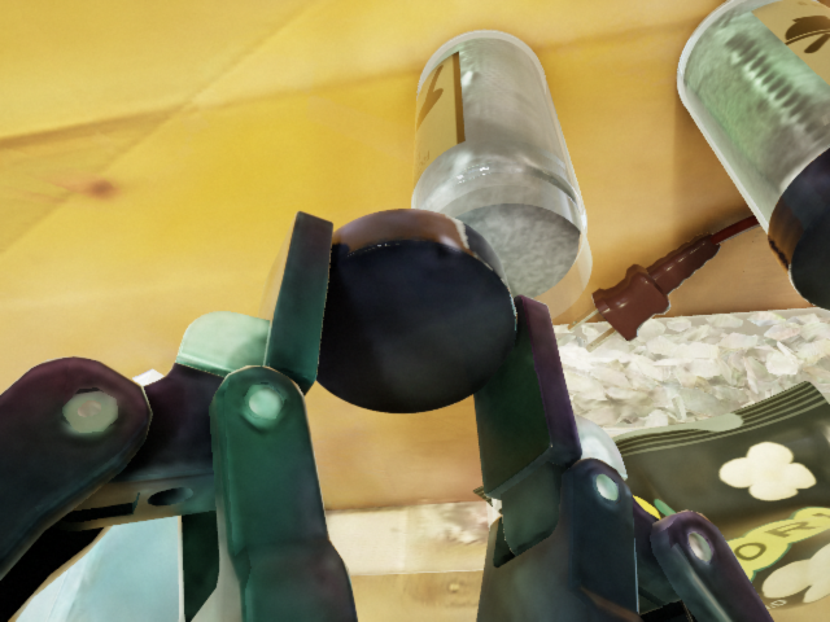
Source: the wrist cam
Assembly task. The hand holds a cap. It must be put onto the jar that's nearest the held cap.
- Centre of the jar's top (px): (499, 251)
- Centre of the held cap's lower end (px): (404, 300)
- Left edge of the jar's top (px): (421, 254)
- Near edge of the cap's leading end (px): (393, 208)
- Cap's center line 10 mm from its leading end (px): (406, 329)
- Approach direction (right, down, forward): [0.02, -0.72, 0.69]
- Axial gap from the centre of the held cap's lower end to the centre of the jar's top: 16.1 mm
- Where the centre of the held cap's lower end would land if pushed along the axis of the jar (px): (406, 252)

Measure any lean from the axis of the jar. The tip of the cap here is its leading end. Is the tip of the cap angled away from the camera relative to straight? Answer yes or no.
yes

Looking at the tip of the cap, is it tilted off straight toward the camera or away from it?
Away

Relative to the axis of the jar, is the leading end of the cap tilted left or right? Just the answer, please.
Left

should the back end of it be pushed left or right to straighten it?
left
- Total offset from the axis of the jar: 21.8 mm
